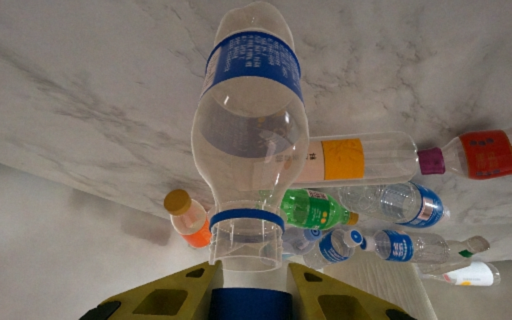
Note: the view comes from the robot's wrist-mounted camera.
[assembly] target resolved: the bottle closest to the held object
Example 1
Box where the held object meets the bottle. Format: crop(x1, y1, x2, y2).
crop(130, 170, 280, 320)
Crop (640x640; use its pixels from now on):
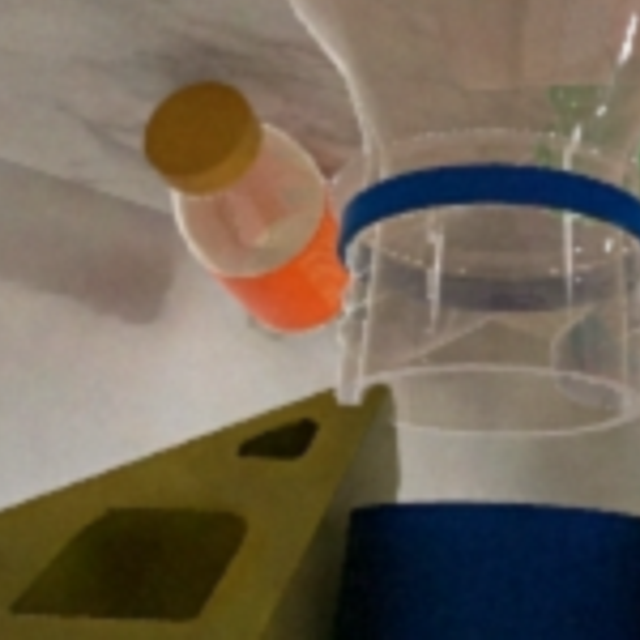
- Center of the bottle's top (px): [493, 407]
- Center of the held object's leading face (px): [513, 529]
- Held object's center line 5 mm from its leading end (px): [509, 605]
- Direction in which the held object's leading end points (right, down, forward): [0.04, -0.79, 0.61]
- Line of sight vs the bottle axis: 79°
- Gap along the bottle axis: 7.8 mm
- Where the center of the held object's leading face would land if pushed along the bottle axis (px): [517, 421]
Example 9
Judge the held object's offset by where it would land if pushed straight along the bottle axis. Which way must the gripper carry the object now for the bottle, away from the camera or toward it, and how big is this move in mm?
Toward the camera, 4.9 mm.
